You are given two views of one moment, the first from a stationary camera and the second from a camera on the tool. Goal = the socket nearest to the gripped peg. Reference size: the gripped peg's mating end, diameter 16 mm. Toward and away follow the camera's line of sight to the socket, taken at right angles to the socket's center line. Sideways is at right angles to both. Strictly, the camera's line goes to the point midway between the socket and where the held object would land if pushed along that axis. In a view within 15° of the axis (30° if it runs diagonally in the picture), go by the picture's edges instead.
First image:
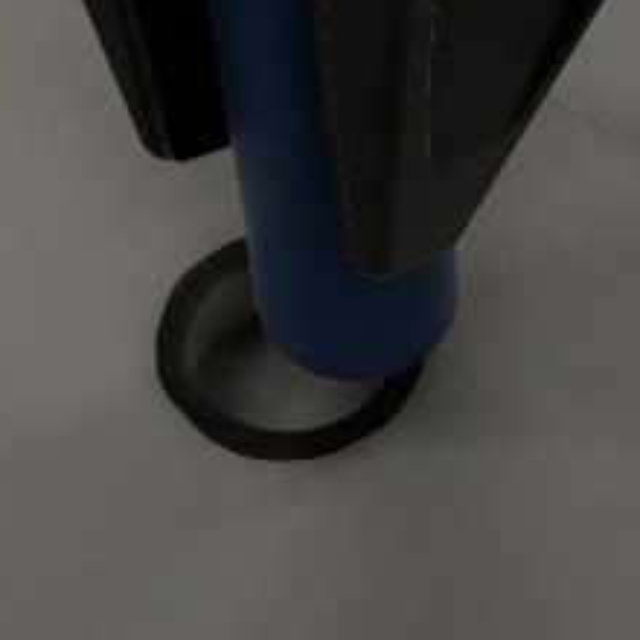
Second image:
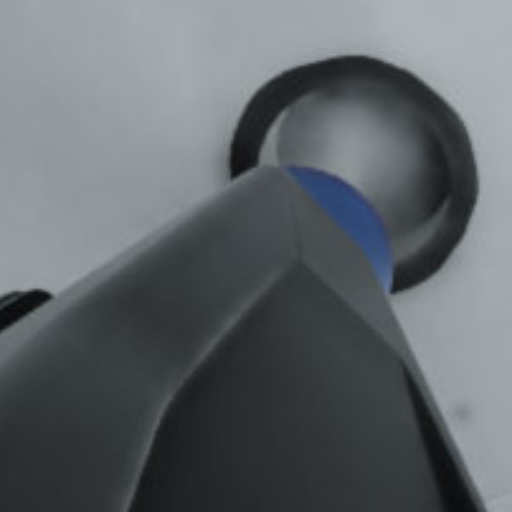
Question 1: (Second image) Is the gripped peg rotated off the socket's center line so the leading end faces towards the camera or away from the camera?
away
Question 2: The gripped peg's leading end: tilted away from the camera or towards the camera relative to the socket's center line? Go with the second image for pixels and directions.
away
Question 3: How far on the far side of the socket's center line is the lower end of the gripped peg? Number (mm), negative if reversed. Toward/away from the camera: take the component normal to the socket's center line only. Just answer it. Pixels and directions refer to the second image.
5.5
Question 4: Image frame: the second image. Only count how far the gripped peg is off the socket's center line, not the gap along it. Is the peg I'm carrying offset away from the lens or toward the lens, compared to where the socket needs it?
It's offset away from the lens.
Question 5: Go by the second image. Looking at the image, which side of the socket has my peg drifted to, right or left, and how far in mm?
Left, 0.7 mm
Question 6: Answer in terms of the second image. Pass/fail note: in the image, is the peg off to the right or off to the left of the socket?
Off to the left
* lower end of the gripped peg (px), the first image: (358, 294)
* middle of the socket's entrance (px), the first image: (290, 339)
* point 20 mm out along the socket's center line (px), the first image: (285, 195)
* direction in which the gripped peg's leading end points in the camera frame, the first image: [0.02, 0.61, 0.79]
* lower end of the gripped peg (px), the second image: (298, 258)
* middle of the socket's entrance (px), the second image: (352, 180)
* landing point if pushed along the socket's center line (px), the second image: (316, 227)
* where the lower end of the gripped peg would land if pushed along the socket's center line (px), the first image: (358, 348)
